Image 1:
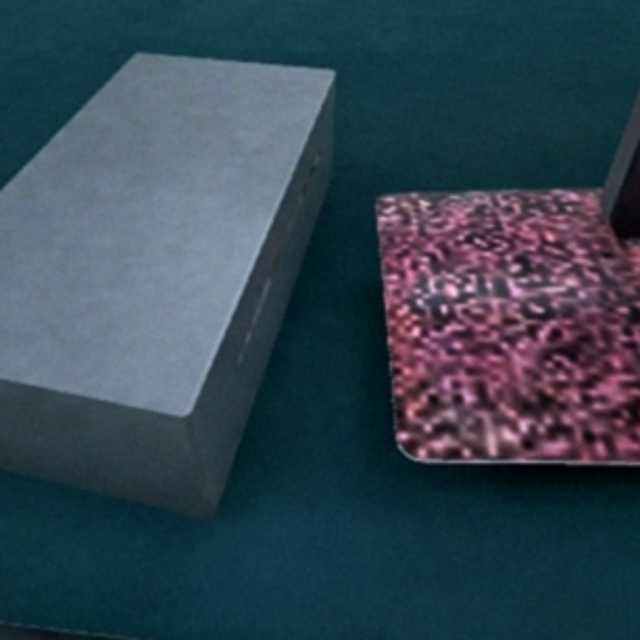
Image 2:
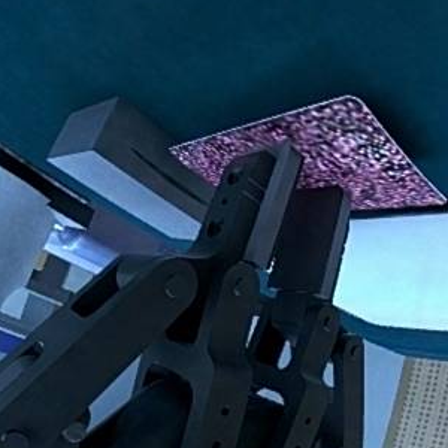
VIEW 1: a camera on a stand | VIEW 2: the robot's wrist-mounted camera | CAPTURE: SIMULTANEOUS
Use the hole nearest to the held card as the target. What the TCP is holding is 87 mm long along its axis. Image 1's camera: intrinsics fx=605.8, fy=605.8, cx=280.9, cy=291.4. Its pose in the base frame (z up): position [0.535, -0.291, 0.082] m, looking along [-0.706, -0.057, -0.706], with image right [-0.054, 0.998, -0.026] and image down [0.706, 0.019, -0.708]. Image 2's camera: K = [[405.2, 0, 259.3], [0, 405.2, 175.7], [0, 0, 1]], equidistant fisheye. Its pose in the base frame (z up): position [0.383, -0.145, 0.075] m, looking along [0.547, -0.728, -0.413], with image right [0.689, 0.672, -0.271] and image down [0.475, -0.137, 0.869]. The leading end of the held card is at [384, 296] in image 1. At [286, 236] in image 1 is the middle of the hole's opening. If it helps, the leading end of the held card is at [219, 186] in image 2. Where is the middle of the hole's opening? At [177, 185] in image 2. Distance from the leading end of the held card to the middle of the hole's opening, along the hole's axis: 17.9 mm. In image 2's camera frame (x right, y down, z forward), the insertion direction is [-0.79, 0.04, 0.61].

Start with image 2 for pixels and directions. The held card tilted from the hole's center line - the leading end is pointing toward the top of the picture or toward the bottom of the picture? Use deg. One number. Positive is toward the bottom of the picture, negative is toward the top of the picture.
3
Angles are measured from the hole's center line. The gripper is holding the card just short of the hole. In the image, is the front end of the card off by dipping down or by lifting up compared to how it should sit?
down
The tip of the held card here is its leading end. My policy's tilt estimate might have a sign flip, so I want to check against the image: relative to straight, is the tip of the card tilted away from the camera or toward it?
The tip is tilted away from the camera.
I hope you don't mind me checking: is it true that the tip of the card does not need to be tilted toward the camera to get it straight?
No
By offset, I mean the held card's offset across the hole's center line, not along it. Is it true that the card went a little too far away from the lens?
Yes
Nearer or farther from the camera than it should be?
farther
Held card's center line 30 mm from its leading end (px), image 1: [580, 294]
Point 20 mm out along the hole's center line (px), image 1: [405, 253]
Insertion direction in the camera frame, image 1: [-0.97, -0.16, 0.19]
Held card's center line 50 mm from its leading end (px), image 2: [309, 174]
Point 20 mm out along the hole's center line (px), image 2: [210, 183]
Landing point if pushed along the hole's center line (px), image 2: [190, 186]
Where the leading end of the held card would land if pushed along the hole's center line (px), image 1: [275, 278]
